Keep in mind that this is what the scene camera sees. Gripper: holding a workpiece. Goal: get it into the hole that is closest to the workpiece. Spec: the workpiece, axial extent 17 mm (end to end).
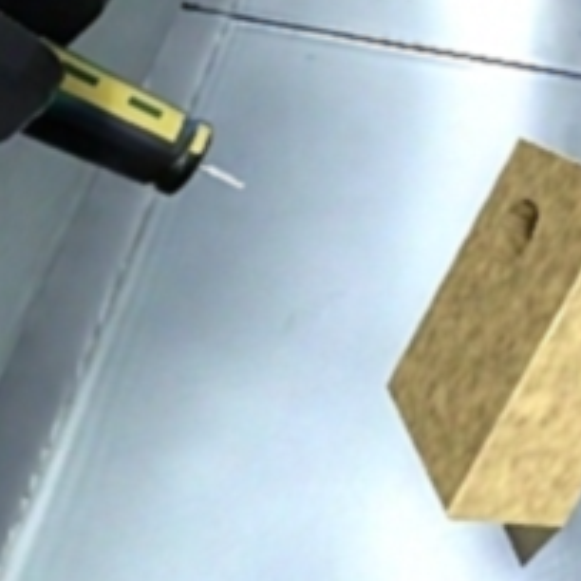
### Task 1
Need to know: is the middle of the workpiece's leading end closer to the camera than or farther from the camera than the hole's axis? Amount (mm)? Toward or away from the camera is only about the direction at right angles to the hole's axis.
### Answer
farther, 3 mm

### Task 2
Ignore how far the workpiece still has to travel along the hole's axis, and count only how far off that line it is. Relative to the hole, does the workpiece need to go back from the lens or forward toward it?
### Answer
Forward toward the lens, 3 mm.

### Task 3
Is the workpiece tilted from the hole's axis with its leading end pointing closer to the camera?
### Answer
no

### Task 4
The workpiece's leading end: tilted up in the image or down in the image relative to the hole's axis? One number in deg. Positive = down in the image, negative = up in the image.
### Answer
4

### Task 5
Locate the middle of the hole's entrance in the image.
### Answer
[514, 231]

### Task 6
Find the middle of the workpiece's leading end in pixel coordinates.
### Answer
[239, 183]

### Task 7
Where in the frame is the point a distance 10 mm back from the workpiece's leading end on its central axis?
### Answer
[120, 127]

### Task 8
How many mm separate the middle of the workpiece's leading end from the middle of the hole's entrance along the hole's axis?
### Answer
30 mm

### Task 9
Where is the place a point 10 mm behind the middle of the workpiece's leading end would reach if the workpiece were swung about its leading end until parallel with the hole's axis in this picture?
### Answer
[116, 134]

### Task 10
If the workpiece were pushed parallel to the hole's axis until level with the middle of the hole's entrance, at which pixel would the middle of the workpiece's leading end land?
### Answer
[481, 280]

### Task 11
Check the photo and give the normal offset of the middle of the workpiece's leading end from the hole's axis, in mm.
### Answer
9 mm
